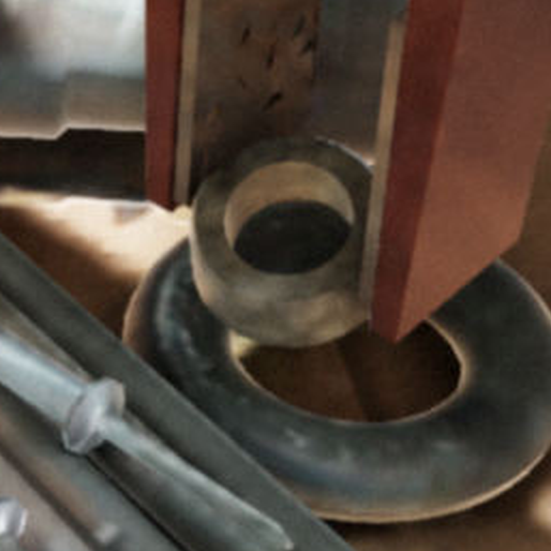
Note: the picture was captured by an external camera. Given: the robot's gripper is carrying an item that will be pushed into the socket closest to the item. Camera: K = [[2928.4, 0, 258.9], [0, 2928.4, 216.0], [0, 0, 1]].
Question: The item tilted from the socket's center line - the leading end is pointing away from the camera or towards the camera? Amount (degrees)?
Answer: 25° away
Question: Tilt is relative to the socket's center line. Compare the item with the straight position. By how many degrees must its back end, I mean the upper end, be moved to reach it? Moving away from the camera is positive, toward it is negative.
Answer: +25°
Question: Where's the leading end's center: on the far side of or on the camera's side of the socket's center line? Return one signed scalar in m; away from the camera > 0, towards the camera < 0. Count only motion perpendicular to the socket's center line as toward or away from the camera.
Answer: -0.006
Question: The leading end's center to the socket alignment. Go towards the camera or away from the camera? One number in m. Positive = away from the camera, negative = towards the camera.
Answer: +0.006
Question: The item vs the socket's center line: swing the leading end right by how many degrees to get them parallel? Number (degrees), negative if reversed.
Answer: -9
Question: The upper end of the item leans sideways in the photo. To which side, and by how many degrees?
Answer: Left, 9°
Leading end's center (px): (295, 253)
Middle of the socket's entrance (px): (352, 323)
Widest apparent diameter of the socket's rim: 290 px
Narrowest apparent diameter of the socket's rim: 185 px
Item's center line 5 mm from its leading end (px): (291, 232)
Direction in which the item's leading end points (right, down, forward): [0.10, 0.48, 0.87]
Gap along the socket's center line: 0.013 m
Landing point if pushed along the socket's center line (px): (280, 345)
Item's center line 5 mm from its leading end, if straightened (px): (300, 218)
